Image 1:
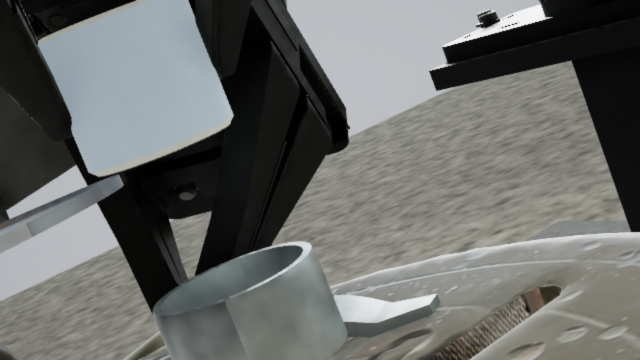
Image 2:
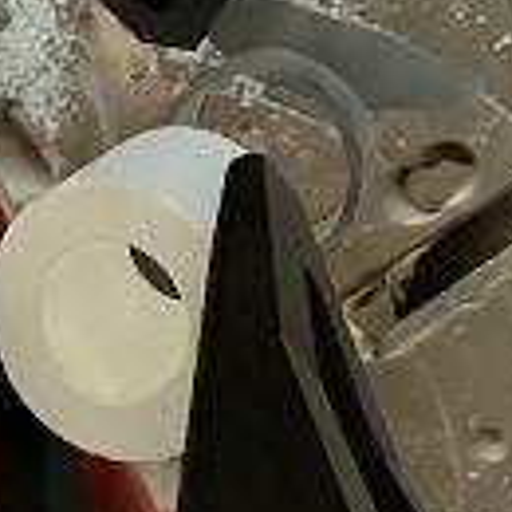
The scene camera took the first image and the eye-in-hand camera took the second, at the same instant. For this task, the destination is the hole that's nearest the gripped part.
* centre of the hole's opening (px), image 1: (232, 277)
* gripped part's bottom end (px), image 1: (164, 149)
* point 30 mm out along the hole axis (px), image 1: (182, 157)
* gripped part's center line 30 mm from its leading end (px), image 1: (112, 23)
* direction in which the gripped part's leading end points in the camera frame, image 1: [0.36, 0.92, 0.16]
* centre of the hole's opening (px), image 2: (254, 169)
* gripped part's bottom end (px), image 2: (187, 237)
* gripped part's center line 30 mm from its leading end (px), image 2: (116, 314)
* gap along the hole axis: 33.2 mm
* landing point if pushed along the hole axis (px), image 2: (240, 180)
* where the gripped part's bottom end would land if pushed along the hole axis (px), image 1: (220, 283)
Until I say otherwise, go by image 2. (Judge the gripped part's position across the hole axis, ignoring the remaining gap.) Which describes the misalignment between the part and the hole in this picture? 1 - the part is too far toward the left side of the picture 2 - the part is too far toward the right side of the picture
1
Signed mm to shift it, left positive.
-2.6 mm
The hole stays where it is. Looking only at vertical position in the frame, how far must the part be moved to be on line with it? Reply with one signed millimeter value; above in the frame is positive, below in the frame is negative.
+2.3 mm
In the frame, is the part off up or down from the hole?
down
